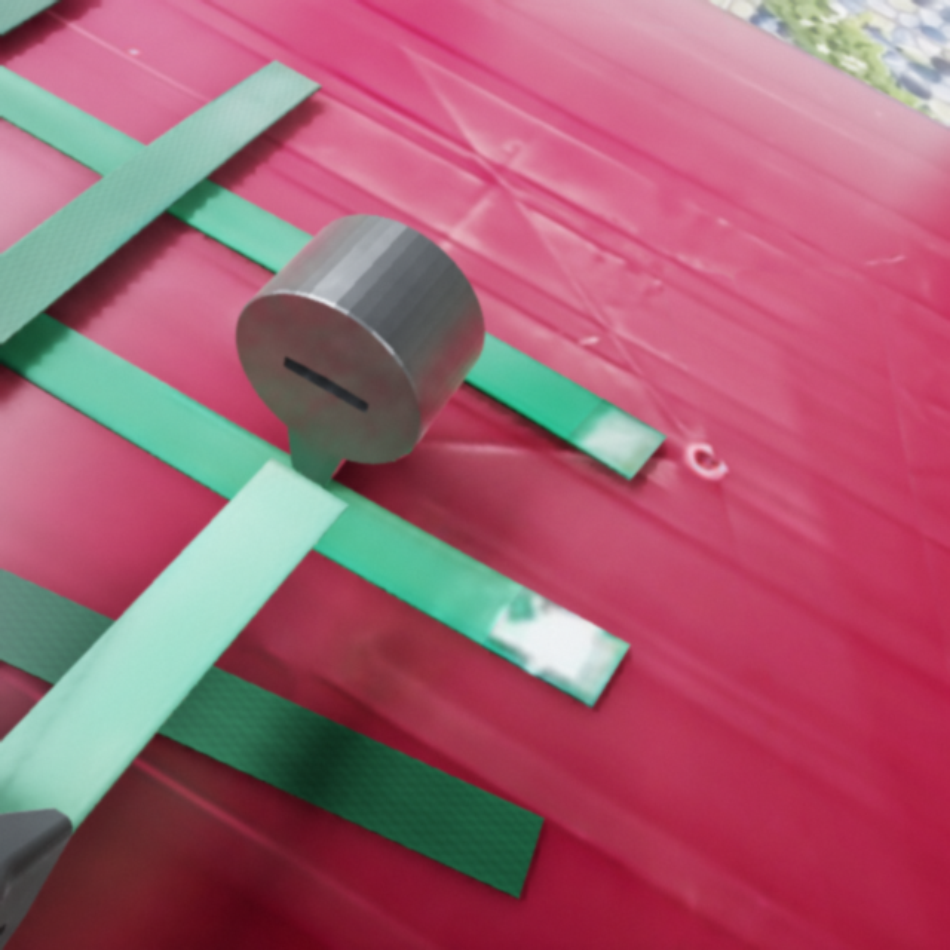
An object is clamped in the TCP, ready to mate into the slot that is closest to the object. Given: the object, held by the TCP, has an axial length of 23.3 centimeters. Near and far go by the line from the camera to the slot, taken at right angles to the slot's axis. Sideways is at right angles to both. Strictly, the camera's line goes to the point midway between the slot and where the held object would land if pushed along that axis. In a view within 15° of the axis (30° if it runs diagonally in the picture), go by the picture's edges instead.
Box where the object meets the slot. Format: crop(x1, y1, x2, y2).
crop(100, 260, 550, 710)
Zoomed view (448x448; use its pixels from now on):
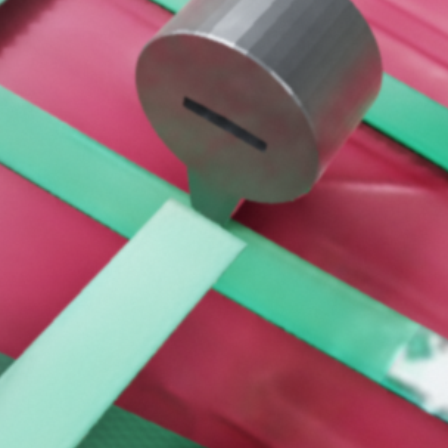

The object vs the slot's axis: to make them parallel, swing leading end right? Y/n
No

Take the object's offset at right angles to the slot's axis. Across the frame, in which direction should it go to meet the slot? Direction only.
left

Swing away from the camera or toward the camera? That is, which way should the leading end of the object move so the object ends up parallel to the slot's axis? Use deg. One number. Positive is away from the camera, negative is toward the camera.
-4

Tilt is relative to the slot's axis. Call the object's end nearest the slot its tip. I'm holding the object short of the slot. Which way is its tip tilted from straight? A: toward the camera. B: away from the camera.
B
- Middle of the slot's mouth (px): [224, 123]
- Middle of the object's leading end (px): [208, 221]
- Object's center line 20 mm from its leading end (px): [141, 297]
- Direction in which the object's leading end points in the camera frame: [0.44, -0.61, 0.66]
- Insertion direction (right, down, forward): [0.44, -0.67, 0.60]
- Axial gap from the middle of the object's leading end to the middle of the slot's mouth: 22 mm
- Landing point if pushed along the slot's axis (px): [271, 143]
